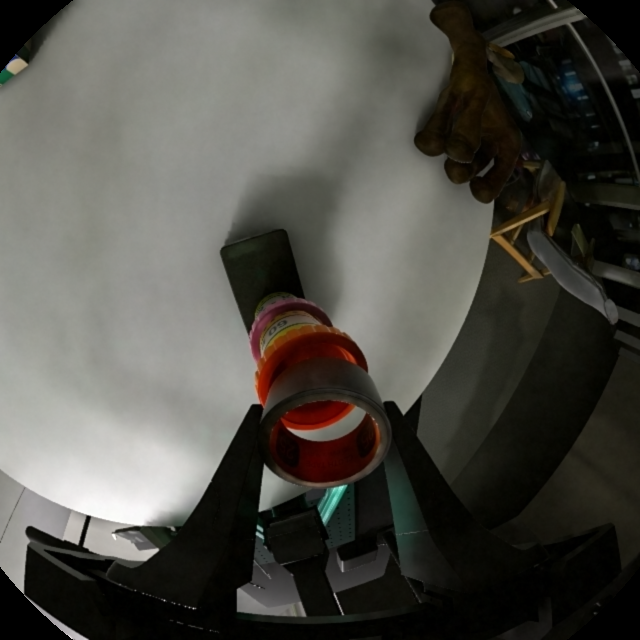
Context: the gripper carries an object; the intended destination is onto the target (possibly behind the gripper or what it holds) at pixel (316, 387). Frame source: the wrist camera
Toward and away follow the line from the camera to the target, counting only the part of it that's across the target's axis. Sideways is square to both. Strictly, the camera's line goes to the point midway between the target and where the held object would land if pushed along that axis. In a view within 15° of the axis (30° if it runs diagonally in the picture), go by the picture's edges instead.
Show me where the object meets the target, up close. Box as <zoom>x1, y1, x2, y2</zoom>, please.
<zoom>230, 290, 410, 470</zoom>
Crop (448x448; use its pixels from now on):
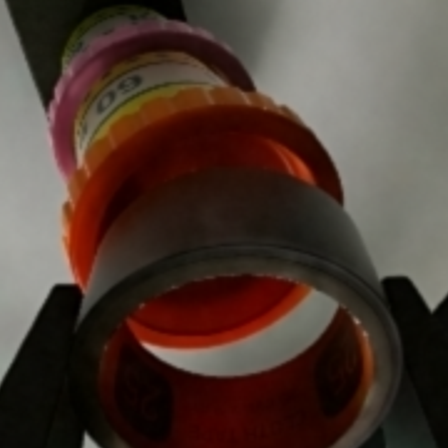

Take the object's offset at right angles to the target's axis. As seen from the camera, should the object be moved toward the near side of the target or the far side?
near

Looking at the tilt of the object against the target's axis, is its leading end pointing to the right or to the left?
right

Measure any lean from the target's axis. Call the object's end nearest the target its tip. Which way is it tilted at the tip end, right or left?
right

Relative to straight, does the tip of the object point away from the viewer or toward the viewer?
away

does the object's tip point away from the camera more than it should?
yes
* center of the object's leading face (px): (231, 290)
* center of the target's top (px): (214, 242)
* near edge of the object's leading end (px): (175, 172)
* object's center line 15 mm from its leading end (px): (235, 344)
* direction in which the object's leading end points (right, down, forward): [-0.03, -0.26, 0.97]
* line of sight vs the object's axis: 33°
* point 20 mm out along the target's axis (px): (252, 312)
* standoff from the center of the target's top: 7 mm
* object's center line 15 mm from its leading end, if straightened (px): (261, 347)
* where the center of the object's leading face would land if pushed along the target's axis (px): (218, 266)
